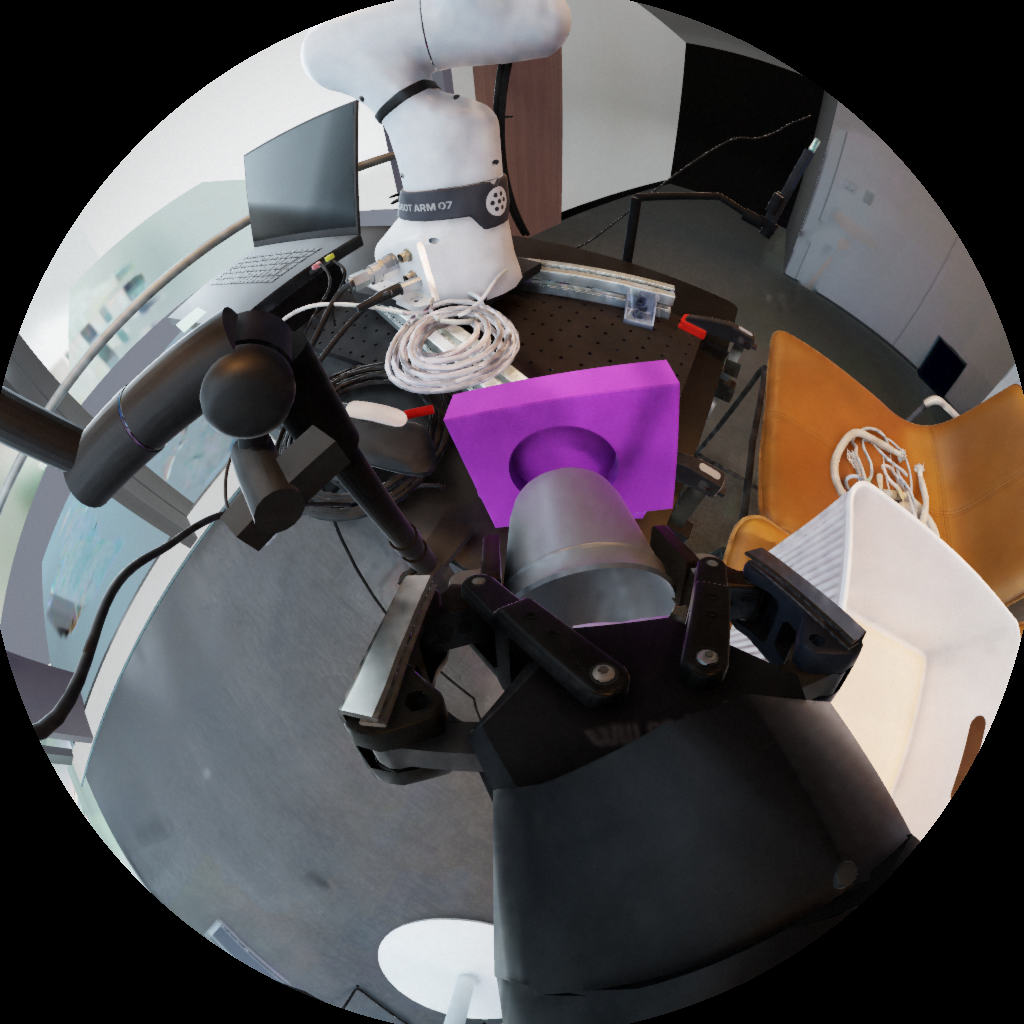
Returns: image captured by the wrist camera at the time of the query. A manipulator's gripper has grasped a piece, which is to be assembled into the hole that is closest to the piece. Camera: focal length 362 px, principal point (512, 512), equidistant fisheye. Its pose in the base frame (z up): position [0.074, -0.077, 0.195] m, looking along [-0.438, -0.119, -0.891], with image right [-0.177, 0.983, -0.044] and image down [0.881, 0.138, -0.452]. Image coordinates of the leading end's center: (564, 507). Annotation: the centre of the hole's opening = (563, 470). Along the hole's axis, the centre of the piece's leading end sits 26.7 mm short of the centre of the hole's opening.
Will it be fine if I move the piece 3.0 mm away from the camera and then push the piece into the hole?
Not yet. That move goes the wrong way. Tilt the piece's tail end 8.3° left and 6.5° away from the camera, pivoting on its leading end. Move the piece 3.0 mm toward the camera. Then guide it straight in.
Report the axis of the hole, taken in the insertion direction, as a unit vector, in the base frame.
[-0.97, -0.10, -0.23]
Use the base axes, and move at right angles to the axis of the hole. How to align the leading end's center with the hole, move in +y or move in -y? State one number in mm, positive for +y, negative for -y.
-0.5
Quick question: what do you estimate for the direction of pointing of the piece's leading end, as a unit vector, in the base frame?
[-0.91, -0.23, -0.35]
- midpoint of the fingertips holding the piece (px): (575, 540)
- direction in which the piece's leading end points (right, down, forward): [-0.05, -0.68, 0.74]
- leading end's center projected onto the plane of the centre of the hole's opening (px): (564, 473)
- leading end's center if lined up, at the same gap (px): (564, 503)
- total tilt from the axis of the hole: 10.5°
